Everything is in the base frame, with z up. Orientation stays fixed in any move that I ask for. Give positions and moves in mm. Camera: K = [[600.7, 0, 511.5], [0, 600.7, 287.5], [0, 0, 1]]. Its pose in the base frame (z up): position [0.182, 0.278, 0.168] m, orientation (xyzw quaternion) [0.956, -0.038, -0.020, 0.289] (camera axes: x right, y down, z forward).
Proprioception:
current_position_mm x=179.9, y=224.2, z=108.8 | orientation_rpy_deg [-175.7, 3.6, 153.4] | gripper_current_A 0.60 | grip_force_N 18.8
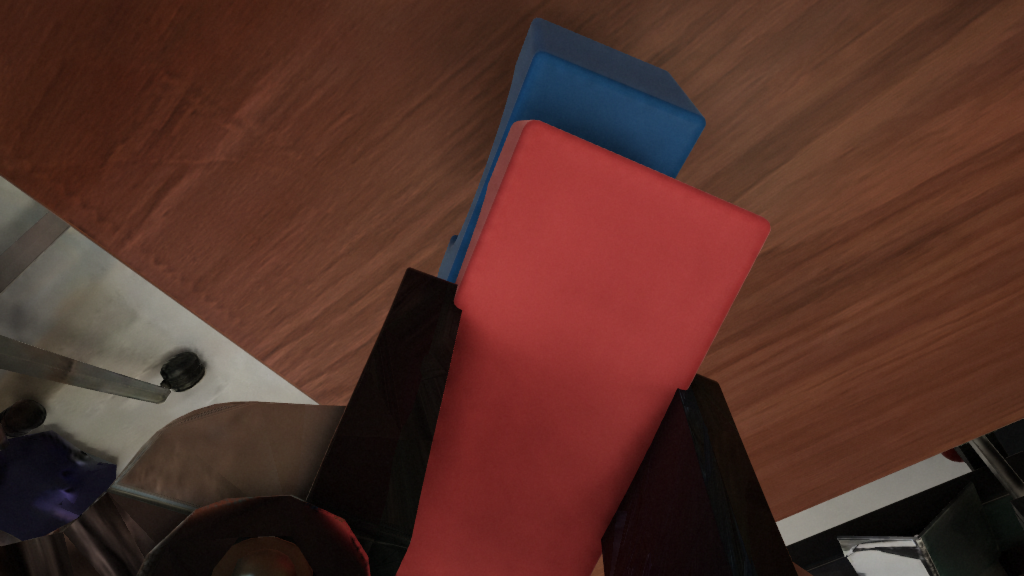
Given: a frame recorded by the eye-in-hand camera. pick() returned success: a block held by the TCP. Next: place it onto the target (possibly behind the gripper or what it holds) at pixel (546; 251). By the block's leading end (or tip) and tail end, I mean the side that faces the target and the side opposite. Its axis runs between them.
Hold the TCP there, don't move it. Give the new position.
x=179.9, y=224.2, z=108.8
